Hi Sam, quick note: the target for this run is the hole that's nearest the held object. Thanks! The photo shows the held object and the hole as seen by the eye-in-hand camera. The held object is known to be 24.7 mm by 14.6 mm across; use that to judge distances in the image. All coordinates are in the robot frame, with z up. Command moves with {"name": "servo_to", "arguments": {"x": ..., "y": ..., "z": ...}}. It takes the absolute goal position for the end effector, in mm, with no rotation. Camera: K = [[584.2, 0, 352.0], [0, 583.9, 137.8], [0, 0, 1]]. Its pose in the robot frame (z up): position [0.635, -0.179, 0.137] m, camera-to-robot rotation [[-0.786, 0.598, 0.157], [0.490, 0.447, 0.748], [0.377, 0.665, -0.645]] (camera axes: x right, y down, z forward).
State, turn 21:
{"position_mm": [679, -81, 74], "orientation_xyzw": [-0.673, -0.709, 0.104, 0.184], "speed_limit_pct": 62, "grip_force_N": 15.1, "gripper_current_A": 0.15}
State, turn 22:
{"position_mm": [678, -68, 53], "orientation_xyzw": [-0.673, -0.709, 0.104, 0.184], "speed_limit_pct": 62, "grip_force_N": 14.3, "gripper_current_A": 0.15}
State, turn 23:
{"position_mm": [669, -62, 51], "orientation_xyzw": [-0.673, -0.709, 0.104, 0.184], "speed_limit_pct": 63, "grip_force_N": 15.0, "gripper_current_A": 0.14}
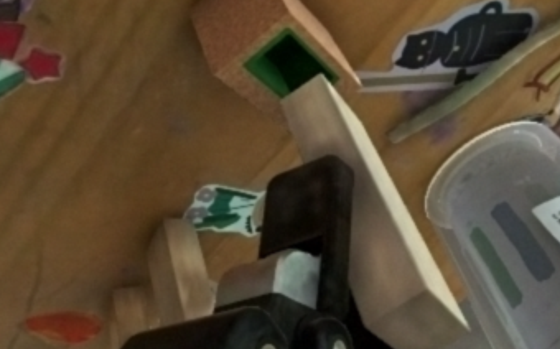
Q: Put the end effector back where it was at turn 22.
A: {"name": "servo_to", "arguments": {"x": 678, "y": -68, "z": 53}}

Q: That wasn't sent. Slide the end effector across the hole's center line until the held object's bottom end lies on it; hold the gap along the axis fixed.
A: {"name": "servo_to", "arguments": {"x": 671, "y": -63, "z": 51}}
